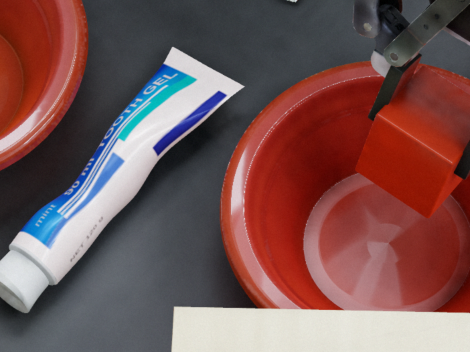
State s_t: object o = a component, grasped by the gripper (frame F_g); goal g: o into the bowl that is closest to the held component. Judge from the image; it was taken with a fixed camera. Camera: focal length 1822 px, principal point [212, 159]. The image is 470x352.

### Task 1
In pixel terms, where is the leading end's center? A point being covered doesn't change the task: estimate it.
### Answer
[413, 169]
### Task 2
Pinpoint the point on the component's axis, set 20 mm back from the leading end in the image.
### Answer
[424, 145]
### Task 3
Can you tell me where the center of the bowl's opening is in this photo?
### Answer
[391, 204]
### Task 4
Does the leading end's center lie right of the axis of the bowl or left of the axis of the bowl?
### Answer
right
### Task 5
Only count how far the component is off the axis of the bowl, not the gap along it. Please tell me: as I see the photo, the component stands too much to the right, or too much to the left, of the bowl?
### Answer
Too much to the right
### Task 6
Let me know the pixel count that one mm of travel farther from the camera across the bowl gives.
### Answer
1.7
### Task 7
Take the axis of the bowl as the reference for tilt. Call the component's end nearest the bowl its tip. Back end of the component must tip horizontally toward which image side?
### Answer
Left
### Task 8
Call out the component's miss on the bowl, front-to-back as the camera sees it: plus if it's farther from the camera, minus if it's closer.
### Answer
+17.0 mm
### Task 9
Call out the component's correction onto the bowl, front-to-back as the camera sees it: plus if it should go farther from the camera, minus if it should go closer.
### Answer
-17.0 mm
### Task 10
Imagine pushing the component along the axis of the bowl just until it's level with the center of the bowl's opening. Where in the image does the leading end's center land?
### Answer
[413, 177]
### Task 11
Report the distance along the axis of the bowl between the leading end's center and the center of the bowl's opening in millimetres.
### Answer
8.8 mm
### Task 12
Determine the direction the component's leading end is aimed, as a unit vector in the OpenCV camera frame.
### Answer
[-0.18, 0.62, 0.77]
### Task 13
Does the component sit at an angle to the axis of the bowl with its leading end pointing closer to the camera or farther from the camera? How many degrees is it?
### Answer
13 deg closer
